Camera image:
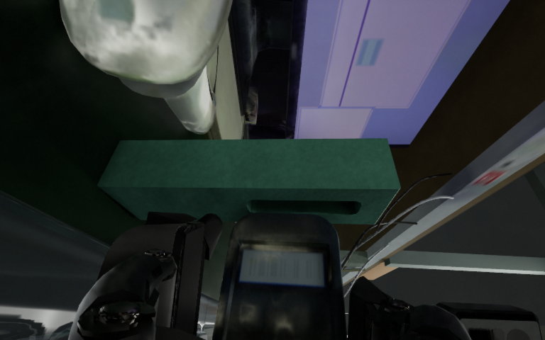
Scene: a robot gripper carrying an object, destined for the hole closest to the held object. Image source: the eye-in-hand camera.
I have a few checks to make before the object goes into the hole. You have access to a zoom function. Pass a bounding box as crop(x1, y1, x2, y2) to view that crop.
crop(120, 50, 410, 340)
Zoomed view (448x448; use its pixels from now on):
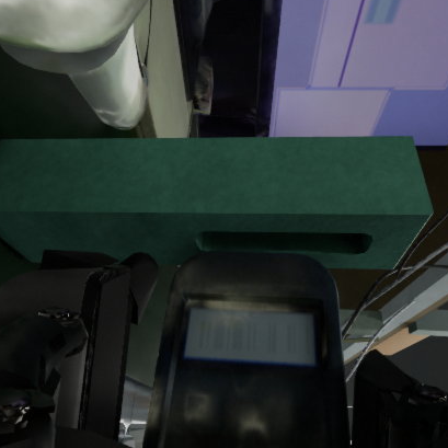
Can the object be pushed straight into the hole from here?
No. Shift the object 9.1 mm right and 8.4 mm closer to the camera. Then push it straight in.
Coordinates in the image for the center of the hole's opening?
[281, 243]
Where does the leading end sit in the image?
[254, 256]
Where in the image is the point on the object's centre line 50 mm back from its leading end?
[246, 428]
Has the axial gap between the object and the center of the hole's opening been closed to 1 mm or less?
Yes
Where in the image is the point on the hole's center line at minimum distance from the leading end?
[282, 245]
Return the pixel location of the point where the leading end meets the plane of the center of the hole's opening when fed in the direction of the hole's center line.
[254, 253]
